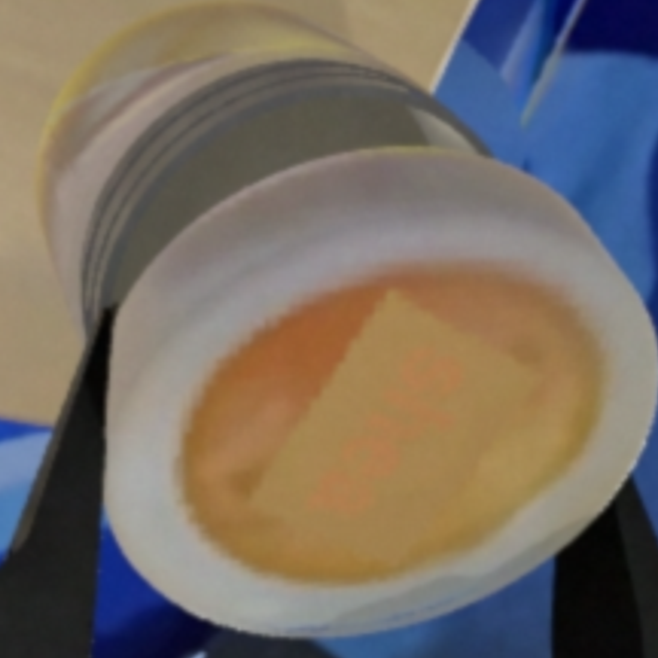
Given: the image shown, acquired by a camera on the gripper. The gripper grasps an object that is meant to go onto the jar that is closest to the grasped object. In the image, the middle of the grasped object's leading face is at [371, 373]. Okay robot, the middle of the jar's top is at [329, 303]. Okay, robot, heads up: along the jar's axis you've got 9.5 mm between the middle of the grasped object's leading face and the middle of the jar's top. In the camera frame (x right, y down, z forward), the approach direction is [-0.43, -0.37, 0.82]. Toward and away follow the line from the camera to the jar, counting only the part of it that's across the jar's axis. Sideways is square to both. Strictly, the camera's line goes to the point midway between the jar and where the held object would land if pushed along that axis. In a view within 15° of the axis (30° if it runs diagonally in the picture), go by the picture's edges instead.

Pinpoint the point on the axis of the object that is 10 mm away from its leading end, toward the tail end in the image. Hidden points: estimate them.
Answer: [389, 426]
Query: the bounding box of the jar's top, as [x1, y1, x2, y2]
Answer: [99, 85, 520, 493]
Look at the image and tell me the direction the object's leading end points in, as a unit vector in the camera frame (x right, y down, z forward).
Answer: [-0.27, -0.54, 0.80]
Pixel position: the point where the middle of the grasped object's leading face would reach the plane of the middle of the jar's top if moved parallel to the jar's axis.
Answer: [344, 339]
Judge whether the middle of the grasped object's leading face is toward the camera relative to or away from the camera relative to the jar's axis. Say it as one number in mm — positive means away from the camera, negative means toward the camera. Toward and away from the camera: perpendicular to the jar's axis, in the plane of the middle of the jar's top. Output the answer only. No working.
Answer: 6.5
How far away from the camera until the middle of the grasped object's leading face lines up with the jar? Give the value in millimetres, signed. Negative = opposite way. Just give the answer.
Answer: -6.5
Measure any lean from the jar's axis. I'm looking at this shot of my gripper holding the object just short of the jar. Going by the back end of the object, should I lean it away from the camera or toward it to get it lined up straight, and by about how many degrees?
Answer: Toward the camera, 3°
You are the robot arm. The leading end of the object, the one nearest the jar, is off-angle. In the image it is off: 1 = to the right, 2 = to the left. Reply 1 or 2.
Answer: 1
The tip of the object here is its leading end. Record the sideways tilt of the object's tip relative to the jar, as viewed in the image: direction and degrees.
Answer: Right, 14°
